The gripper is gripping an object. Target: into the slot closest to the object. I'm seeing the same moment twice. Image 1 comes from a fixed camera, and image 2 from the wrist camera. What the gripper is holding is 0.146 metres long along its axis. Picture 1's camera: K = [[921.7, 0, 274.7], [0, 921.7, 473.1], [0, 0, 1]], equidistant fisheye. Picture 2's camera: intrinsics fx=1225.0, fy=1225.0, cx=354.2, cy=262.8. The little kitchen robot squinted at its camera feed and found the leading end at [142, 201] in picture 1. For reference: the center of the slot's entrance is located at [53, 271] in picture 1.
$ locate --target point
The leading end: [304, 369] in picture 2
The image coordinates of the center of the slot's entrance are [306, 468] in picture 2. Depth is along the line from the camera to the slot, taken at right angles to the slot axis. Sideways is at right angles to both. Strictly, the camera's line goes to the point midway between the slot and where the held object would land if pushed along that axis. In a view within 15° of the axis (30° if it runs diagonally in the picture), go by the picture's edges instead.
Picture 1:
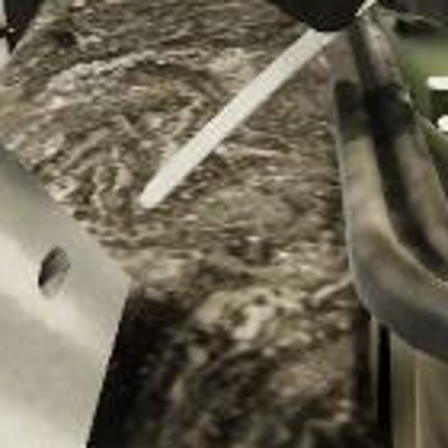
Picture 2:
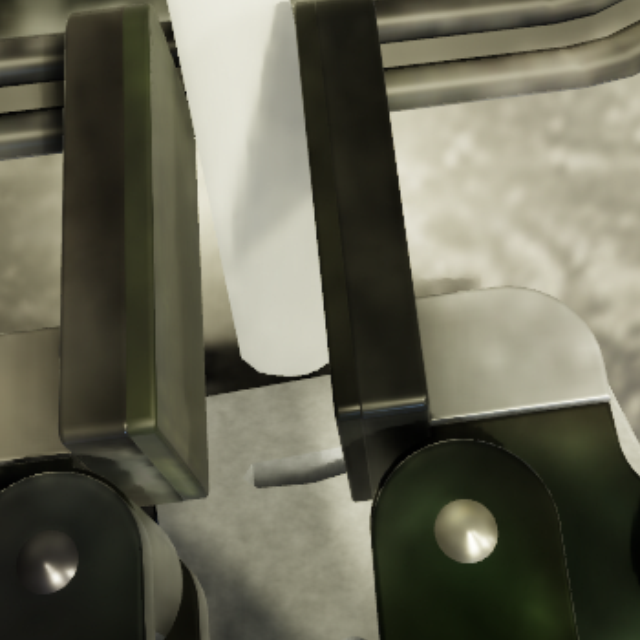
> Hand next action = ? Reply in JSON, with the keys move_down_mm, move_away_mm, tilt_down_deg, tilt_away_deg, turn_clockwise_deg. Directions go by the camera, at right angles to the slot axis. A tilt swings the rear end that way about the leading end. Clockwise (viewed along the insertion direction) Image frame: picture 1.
{"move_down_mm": 0.0, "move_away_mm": 0.4, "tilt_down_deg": 8, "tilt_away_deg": -6, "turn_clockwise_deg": 0}
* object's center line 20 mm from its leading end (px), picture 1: [239, 107]
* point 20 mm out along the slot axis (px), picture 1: [148, 197]
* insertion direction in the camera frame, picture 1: [-0.80, 0.46, 0.39]
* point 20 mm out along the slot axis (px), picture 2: [301, 363]
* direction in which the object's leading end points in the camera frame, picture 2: [0.10, 0.62, 0.78]
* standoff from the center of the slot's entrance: 1.90 cm
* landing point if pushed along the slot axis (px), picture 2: [309, 468]
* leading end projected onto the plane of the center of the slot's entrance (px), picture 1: [52, 272]
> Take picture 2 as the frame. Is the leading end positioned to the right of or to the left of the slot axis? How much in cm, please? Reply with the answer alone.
0.04 cm right
